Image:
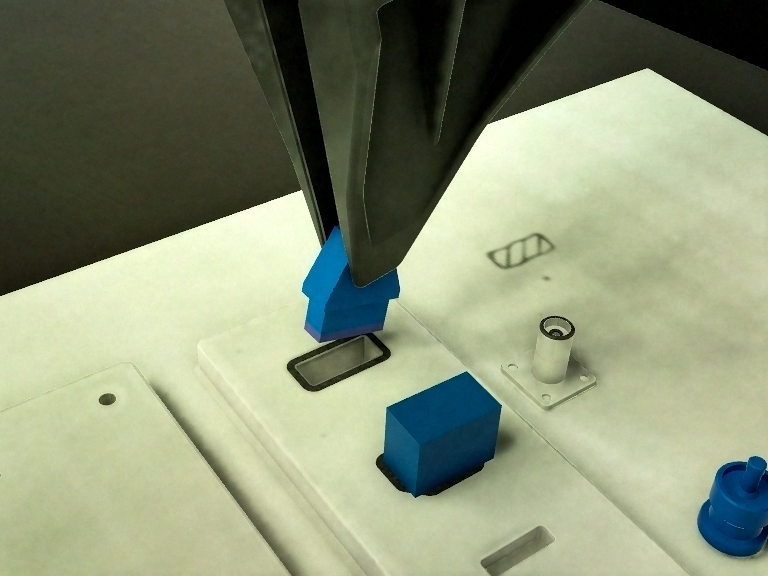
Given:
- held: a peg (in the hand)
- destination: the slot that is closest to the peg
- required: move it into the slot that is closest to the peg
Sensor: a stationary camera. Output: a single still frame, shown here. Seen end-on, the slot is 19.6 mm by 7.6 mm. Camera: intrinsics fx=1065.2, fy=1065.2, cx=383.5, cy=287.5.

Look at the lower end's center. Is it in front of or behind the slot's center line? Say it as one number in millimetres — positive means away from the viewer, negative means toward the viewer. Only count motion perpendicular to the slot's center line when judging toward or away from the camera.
+4
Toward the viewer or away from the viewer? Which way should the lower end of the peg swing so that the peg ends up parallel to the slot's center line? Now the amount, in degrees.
11° away
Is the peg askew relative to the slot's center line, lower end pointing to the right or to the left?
left
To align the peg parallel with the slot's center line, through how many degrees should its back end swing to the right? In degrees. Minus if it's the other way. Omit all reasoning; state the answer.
-8
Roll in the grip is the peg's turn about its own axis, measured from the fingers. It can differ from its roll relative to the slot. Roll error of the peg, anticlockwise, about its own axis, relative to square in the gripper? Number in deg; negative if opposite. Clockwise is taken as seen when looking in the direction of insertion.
0
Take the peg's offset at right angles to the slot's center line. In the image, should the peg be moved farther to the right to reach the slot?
No
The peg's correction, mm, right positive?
-1 mm
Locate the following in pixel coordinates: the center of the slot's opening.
(339, 359)
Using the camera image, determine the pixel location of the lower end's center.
(343, 329)
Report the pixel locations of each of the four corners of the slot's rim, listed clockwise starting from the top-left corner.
(295, 365), (364, 335), (382, 353), (312, 385)
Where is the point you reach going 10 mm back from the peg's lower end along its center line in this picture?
(350, 292)
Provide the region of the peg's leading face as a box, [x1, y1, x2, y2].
[303, 316, 383, 343]
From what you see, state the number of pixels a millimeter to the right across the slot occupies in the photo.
4.2
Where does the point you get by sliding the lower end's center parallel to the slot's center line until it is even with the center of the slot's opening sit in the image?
(343, 349)
